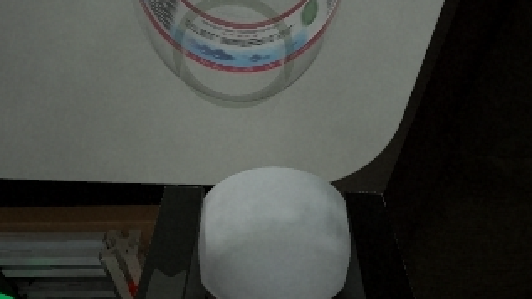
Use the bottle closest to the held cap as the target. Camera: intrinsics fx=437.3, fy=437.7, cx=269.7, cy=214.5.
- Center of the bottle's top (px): (232, 83)
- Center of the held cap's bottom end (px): (274, 223)
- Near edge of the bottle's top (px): (230, 32)
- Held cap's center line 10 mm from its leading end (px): (273, 265)
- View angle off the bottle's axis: 33°
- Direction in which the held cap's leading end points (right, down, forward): [0.01, -0.72, 0.69]
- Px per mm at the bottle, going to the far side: 4.1
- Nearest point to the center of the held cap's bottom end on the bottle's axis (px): (225, 182)
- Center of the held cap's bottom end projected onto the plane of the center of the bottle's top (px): (270, 124)
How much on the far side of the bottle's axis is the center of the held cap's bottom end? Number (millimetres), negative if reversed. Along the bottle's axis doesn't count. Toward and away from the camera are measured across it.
11
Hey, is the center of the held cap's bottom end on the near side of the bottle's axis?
No
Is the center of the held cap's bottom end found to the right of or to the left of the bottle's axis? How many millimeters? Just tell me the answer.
Right, 9 mm
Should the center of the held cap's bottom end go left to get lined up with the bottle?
Yes
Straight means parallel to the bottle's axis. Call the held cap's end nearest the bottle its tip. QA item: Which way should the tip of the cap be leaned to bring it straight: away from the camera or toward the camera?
The tip should be leaned 3° toward the camera.
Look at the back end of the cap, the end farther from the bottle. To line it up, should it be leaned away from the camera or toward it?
Away
